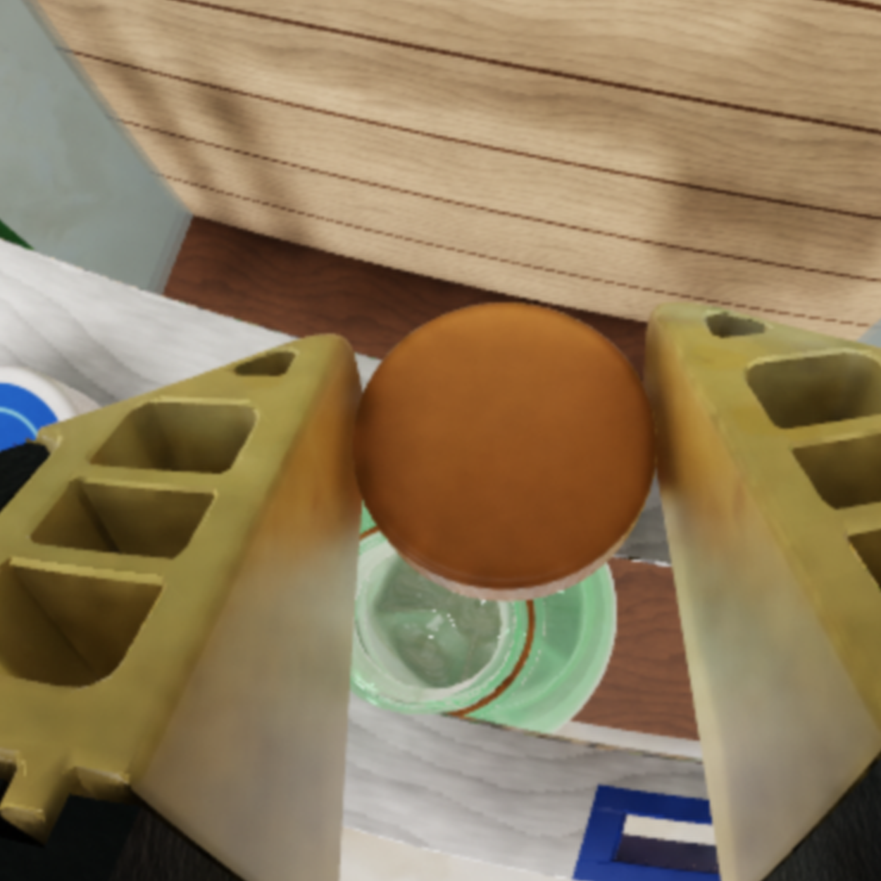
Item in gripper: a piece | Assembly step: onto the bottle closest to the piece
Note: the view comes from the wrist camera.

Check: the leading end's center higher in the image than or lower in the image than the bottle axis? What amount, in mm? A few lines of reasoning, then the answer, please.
Leading end at (506, 465), bottle at (413, 620)
Gap along the axis ≈ 20.6 mm
Pushed straight on, it lands at (510, 485)
Its miss has a component of 137.4 px toward the top of the picture
Scale that way ≈ 7.59 px/mm
Offset = 137.4 / 7.59 = 18.1 mm
Answer: 18.1 mm higher

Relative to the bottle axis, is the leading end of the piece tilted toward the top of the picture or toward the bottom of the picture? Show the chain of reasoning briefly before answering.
Leading end at (506, 465)
10 mm back along its center line: (504, 444)
If it were straight, that would be at (504, 452)
The difference has a component of 8.0 px toward the top of the picture
At about 9.89 px/mm, that's 8.0 / 9.89 = 0.8 mm
Its rear end leans asin(0.8 / 10) = 5° that way, so its leading end points toward the bottom of the picture
Answer: Down

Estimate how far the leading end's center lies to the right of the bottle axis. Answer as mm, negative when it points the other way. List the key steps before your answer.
Leading end at (506, 465), bottle at (413, 620)
Gap along the axis ≈ 20.6 mm
Pushed straight on, it lands at (510, 485)
Its miss has a component of 96.1 px to the right
Scale that way ≈ 8.02 px/mm
Offset = 96.1 / 8.02 = 12.0 mm
Answer: +12.0
